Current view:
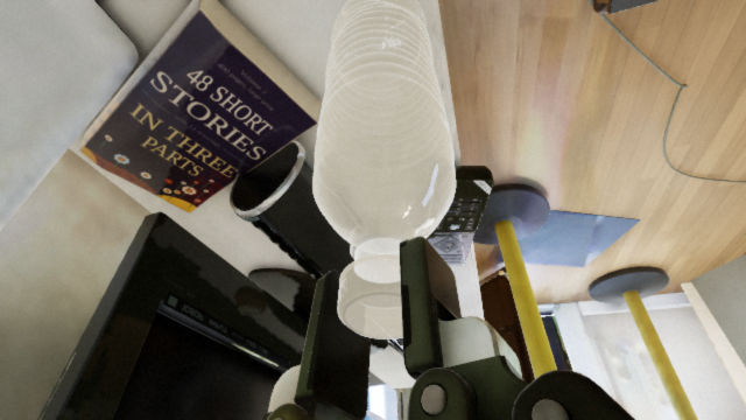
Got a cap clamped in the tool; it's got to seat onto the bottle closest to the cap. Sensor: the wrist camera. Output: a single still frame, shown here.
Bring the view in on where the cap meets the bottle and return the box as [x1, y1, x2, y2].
[280, 160, 470, 350]
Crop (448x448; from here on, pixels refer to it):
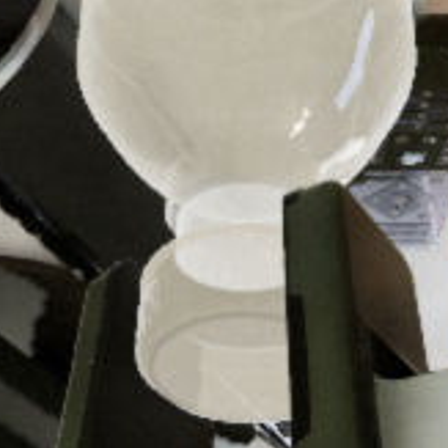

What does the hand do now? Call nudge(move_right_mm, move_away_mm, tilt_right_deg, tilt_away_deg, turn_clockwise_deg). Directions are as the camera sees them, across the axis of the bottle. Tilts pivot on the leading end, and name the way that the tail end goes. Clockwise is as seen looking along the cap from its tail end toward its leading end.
nudge(-0.2, 14.2, 1, 9, 0)

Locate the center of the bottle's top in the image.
(245, 258)

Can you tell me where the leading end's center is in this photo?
(247, 292)

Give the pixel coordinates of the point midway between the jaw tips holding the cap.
(246, 266)

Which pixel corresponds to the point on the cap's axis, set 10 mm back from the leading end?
(246, 360)

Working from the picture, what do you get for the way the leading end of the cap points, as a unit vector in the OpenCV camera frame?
[0.04, -0.66, 0.75]

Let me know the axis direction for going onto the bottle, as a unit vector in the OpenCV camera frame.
[0.01, -0.78, 0.63]

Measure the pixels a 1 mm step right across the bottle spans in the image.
6.5

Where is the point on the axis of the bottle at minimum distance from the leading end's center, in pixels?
(246, 338)

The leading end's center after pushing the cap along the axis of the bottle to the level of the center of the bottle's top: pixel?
(246, 207)

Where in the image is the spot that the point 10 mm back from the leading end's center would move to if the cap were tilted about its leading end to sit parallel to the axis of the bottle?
(248, 367)
